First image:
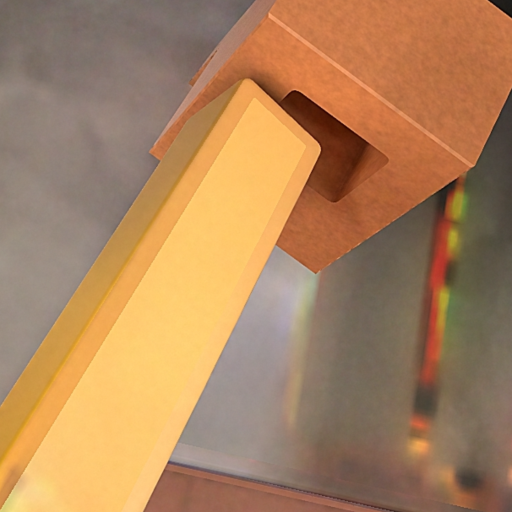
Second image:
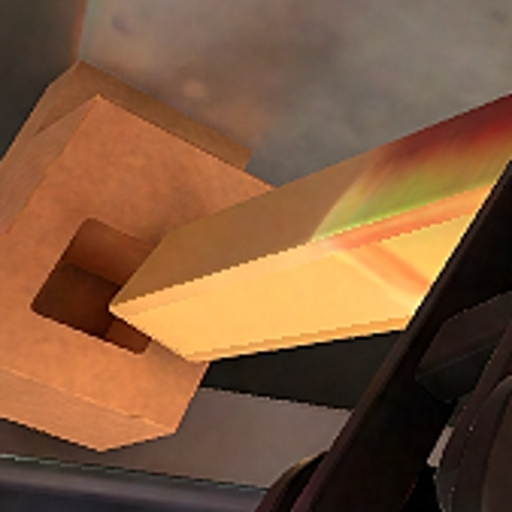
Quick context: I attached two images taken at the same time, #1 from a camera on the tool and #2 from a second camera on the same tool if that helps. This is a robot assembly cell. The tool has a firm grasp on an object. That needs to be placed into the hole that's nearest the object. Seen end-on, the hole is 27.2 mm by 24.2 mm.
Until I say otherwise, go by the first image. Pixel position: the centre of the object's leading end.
[255, 130]
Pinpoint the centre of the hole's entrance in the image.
[315, 148]
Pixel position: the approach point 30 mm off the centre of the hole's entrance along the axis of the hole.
[261, 242]
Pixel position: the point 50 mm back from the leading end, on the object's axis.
[166, 284]
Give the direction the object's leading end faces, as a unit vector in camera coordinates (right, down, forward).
[0.46, -0.72, 0.51]
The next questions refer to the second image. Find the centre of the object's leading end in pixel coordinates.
[181, 296]
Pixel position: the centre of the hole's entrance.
[114, 285]
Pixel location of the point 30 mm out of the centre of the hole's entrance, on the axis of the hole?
[170, 261]
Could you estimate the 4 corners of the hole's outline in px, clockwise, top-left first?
[86, 215], [192, 264], [142, 356], [27, 309]
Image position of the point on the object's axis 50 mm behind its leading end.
[272, 271]
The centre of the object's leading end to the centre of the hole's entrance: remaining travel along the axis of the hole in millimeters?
3.7 mm
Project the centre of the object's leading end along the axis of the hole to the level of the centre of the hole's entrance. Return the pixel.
[174, 299]
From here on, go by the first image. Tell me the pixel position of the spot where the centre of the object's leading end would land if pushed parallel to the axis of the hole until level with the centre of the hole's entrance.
[261, 119]
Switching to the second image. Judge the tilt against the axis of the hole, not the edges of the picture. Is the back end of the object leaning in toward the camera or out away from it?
toward
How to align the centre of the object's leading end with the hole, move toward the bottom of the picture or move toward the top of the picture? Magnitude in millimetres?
Up, 8.5 mm
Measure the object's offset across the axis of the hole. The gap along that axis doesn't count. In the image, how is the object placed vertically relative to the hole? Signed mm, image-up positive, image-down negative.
-8.5 mm
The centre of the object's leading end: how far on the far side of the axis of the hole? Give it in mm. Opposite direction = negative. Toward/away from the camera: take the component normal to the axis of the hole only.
11.1
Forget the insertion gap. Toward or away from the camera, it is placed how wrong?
Too far away from the camera
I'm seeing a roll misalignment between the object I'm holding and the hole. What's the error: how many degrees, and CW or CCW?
9° CW
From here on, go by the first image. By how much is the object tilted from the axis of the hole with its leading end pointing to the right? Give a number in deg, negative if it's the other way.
-2
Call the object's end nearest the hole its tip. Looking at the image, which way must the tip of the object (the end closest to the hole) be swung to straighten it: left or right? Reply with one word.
right
